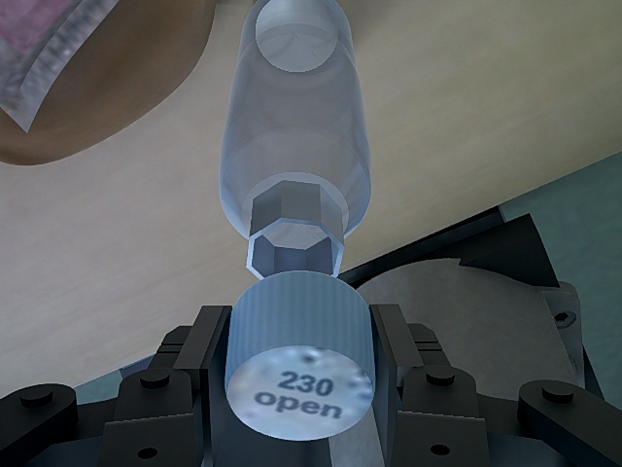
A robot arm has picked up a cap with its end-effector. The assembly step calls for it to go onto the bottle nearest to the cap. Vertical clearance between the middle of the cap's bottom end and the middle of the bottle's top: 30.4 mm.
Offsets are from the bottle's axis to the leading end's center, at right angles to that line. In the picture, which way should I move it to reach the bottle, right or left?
left
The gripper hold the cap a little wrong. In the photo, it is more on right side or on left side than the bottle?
Right side
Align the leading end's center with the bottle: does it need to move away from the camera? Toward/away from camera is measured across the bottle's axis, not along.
yes
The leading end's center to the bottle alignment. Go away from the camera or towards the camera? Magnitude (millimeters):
away, 5 mm
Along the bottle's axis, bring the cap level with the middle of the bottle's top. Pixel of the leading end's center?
x=300, y=243
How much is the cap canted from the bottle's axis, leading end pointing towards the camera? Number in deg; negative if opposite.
-1
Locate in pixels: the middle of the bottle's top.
x=294, y=257
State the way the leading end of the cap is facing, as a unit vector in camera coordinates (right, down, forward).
[0.00, -0.60, 0.80]
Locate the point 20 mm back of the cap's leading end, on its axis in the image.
x=300, y=387
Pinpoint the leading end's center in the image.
x=301, y=322
